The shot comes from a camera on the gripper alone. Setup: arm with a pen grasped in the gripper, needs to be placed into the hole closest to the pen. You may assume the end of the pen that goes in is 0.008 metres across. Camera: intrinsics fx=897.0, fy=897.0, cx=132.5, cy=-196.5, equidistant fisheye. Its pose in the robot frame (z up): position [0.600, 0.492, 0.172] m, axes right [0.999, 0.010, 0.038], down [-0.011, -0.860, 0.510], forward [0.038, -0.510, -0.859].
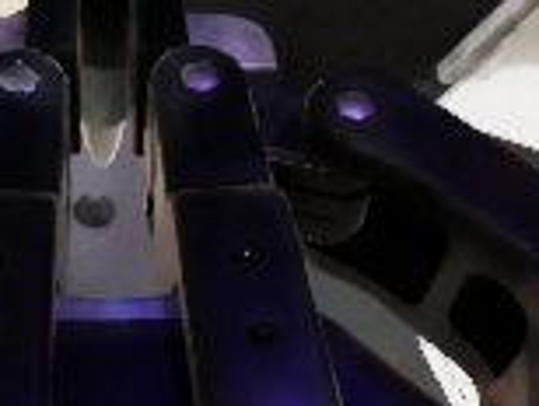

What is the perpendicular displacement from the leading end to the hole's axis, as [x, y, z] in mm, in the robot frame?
[-2.1, 0.0, -2.0]

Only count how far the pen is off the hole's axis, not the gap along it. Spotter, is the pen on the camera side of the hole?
Yes

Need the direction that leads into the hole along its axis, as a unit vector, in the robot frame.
[0.00, -1.00, 0.00]

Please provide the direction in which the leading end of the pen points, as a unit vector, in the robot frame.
[-0.02, -1.00, 0.00]

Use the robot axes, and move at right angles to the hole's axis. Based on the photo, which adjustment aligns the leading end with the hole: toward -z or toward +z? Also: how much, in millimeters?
-z, 2.0 mm

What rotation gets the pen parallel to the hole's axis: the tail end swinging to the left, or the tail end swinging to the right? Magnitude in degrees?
Left, 1.0°
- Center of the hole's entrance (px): (94, 210)
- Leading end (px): (102, 160)
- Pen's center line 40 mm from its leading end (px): (103, 22)
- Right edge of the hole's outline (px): (116, 209)
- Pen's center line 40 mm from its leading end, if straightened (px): (99, 23)
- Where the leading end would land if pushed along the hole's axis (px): (103, 217)
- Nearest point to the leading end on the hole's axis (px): (92, 152)
